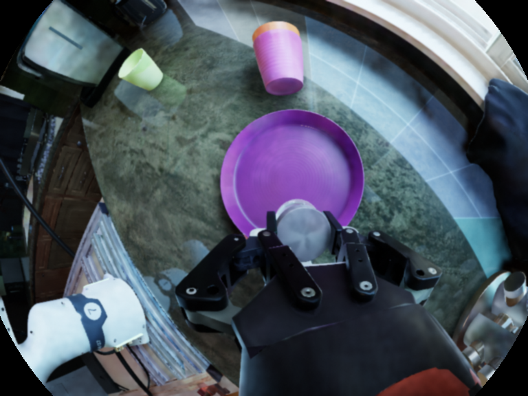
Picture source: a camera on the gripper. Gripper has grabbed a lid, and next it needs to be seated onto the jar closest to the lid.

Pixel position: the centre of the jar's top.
[295, 222]

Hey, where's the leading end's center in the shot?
[300, 230]

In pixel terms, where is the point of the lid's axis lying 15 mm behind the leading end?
[303, 235]

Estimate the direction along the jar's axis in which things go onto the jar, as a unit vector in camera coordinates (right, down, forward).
[0.25, 0.09, 0.97]

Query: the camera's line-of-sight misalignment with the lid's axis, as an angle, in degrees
17.7 degrees

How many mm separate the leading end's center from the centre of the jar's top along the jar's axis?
Unclear when looking along the axis: roughly 0 to 11 mm. A look from the side would help.

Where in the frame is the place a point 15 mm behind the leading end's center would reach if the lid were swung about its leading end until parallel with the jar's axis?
[299, 232]

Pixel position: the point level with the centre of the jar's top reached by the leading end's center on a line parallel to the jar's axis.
[301, 230]

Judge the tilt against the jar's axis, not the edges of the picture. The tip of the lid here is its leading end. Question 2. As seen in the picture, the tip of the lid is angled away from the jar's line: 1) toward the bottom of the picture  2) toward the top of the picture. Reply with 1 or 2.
2

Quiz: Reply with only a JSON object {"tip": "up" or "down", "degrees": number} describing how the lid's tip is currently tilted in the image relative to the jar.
{"tip": "up", "degrees": 10.1}

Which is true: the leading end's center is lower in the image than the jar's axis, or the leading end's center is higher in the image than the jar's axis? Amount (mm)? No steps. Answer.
Lower, 6.2 mm

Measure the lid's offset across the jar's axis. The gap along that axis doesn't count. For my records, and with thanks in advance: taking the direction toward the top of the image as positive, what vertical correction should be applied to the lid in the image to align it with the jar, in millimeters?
+6.2 mm

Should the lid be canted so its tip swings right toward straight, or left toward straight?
Right

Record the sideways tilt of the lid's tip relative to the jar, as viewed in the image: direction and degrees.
Left, 13.8°
